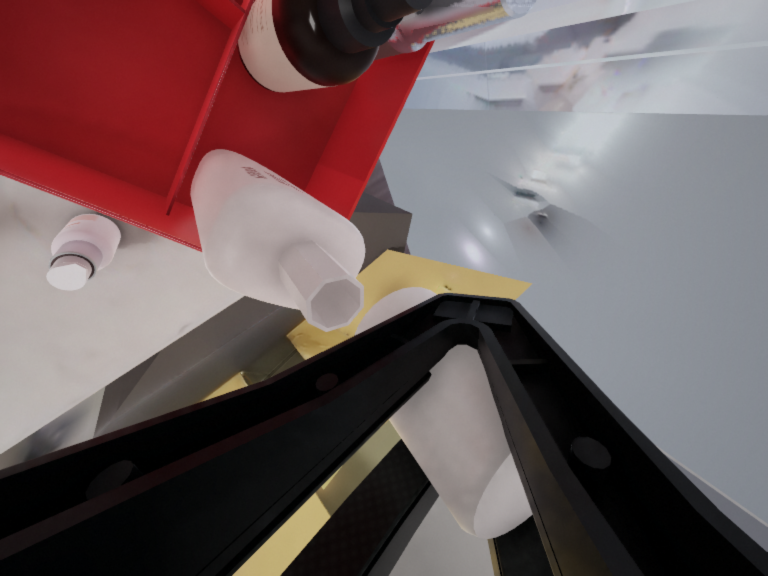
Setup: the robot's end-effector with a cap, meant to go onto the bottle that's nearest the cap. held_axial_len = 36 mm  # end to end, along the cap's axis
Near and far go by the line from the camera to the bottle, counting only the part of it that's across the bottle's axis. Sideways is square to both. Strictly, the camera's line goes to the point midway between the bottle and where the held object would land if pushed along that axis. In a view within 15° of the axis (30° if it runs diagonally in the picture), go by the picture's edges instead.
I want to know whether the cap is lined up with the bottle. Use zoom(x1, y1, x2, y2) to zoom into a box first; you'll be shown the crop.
zoom(260, 180, 570, 490)
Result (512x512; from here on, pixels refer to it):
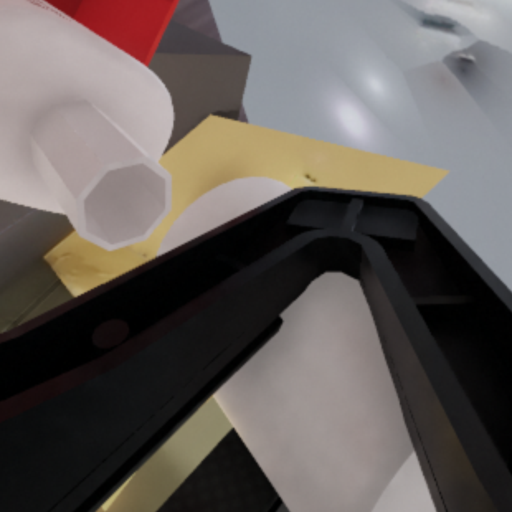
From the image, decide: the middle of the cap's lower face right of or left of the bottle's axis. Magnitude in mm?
Right, 6.9 mm
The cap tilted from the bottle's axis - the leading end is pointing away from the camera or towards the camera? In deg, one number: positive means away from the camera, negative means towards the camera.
7
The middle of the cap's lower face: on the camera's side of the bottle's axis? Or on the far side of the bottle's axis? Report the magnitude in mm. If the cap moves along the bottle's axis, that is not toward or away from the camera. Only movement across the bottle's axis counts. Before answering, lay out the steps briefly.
Leading end at [236, 261], bottle at [127, 205]
Gap along the axis ≈ 30.8 mm
Pushed straight on, it lands at [143, 168]
Its miss has a component of 16.5 px towards the camera
Scale that way ≈ 4.16 px/mm
Offset = 16.5 / 4.16 = 4.0 mm
Answer: Camera's side, 4.0 mm
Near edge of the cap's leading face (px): [189, 205]
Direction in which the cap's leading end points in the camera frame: [-0.46, -0.37, 0.81]
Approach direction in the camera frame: [-0.52, -0.45, 0.73]
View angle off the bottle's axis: 39°
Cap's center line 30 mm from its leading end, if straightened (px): [411, 437]
